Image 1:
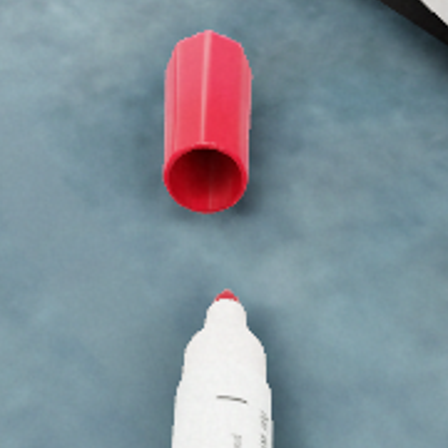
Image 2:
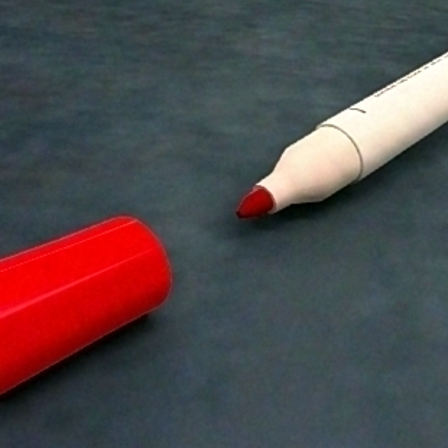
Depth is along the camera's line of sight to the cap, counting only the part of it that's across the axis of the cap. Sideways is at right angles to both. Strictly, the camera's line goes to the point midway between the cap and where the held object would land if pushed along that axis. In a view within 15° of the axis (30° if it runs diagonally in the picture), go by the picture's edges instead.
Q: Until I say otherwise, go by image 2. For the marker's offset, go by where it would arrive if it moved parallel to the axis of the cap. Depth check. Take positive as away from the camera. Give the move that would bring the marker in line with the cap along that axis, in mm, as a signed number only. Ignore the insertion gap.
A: -5.4
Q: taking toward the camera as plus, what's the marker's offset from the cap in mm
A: -5.4 mm
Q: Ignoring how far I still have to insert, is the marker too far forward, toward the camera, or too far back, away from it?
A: It's too far back.
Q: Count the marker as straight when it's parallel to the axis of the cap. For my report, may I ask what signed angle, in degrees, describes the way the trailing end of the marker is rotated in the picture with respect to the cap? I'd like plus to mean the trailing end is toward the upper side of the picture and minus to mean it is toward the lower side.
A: +7°
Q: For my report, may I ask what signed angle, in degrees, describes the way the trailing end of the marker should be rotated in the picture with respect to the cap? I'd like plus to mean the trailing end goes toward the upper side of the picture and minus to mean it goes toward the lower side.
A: -7°
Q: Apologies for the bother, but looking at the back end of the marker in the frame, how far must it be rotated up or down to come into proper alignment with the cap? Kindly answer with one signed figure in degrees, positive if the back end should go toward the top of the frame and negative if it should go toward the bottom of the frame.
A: -7°
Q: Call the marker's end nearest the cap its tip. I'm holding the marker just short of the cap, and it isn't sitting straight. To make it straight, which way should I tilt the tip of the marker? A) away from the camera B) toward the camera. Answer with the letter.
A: B
